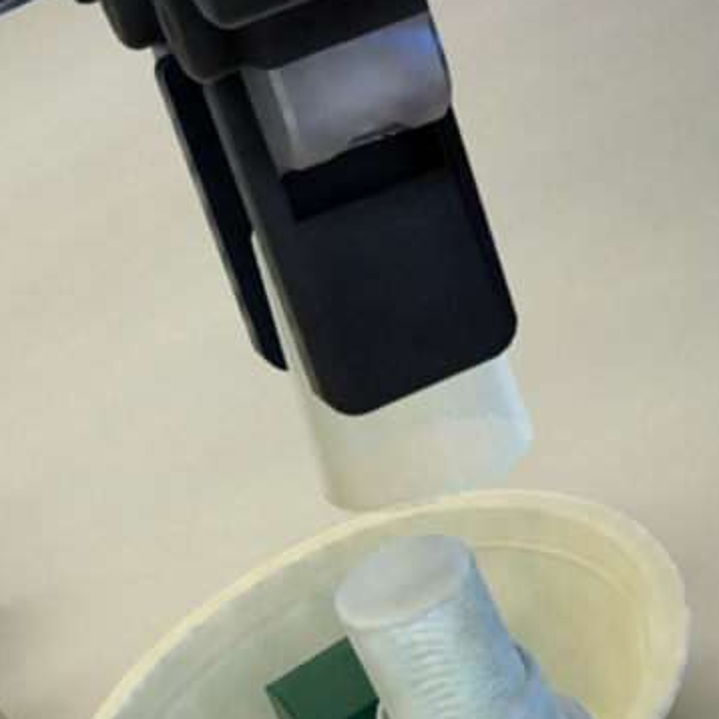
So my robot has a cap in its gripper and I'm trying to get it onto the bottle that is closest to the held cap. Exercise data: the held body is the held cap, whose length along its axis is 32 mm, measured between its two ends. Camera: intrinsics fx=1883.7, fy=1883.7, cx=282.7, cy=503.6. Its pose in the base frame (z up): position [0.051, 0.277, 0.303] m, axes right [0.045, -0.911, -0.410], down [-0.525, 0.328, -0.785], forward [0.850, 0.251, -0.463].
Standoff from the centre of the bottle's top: 11.6 mm
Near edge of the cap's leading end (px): [449, 498]
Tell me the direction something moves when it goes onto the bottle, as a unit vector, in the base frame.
[0.00, 0.00, -1.00]
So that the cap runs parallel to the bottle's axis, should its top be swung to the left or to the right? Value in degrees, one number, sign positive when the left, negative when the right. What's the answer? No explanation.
7.4
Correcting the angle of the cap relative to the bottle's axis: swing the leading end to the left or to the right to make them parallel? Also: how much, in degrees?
Right, 7.4°
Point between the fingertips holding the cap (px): [391, 350]
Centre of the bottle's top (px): [400, 576]
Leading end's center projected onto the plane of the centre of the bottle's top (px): [465, 542]
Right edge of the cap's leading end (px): [530, 427]
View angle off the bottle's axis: 58.8°
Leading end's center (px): [427, 462]
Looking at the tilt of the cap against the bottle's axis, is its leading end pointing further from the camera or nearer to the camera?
Nearer
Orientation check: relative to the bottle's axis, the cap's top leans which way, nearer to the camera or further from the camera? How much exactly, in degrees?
Further, 7.2°
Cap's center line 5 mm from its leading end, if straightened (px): [410, 426]
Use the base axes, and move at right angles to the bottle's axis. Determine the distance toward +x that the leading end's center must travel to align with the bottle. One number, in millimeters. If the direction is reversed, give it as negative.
-2.6
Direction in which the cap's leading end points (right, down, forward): [0.31, 0.88, 0.35]
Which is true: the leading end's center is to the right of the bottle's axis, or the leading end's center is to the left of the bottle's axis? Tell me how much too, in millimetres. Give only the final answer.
Right, 8.5 mm
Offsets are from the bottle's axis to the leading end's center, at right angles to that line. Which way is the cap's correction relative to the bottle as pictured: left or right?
Left
